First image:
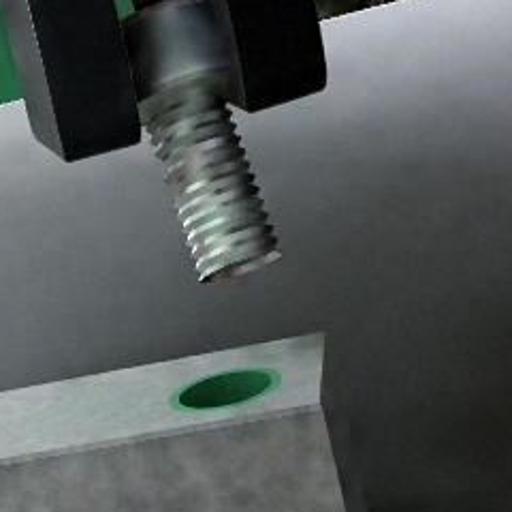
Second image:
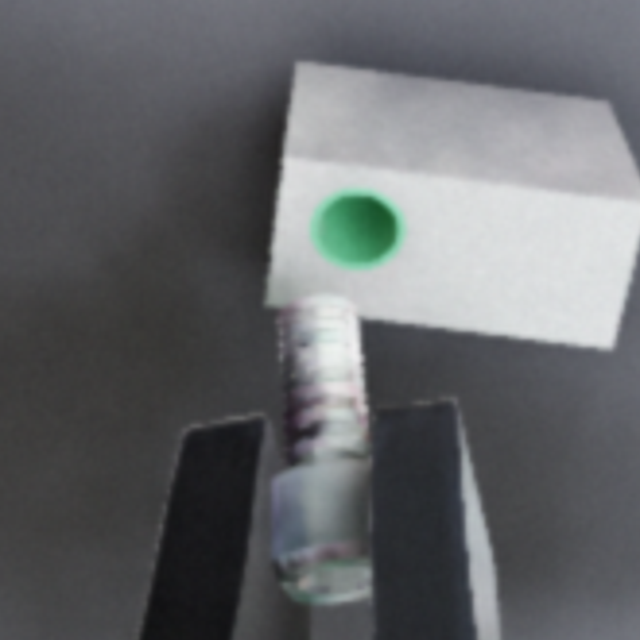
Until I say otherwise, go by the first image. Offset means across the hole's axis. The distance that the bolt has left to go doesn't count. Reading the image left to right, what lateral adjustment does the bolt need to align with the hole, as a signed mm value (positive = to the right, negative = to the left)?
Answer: -3.9 mm

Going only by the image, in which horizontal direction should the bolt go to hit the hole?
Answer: Leftward

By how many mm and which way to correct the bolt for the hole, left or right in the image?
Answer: 3.9 mm left

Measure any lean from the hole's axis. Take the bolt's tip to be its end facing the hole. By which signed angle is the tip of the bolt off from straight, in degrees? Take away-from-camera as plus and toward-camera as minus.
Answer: -25°

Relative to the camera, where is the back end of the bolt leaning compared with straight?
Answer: Away from the camera

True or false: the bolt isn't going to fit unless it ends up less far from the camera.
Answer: True

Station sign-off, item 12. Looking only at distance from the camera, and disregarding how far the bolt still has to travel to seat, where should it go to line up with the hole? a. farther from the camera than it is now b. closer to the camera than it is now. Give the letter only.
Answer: b

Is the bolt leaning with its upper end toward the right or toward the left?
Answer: Its upper end is leaning toward the left.

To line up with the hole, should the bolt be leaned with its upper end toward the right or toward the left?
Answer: Its upper end should be leaned toward the right.

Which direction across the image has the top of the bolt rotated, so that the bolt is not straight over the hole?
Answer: Left
